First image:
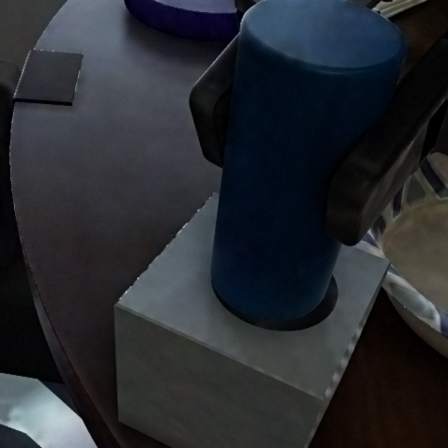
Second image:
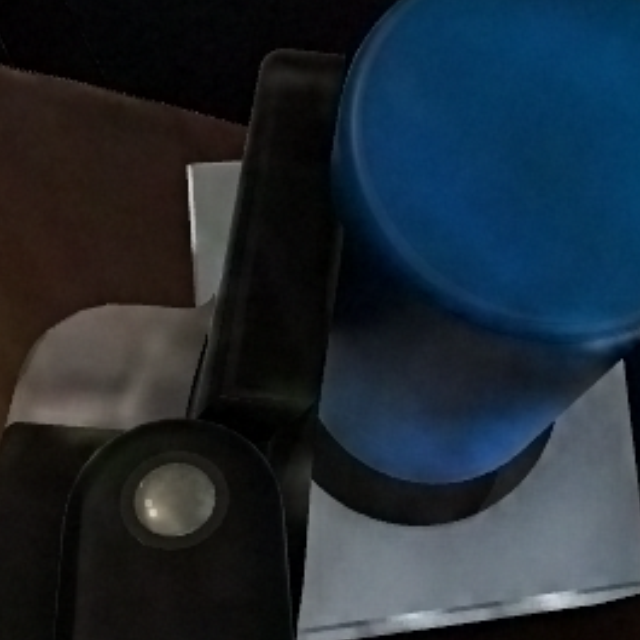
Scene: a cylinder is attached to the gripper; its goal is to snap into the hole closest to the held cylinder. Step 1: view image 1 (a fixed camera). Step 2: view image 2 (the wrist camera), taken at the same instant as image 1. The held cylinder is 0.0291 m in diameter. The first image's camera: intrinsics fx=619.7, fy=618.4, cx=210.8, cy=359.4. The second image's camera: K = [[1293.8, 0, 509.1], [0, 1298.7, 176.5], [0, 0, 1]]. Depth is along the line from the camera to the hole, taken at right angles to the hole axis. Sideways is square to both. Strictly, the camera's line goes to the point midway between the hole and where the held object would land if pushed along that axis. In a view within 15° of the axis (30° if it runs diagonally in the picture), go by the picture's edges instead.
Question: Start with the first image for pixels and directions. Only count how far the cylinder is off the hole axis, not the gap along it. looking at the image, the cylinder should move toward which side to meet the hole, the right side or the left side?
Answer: the right side

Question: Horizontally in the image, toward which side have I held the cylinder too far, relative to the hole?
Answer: The left.

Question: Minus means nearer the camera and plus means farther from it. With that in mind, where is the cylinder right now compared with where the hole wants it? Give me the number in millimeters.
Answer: -2 mm
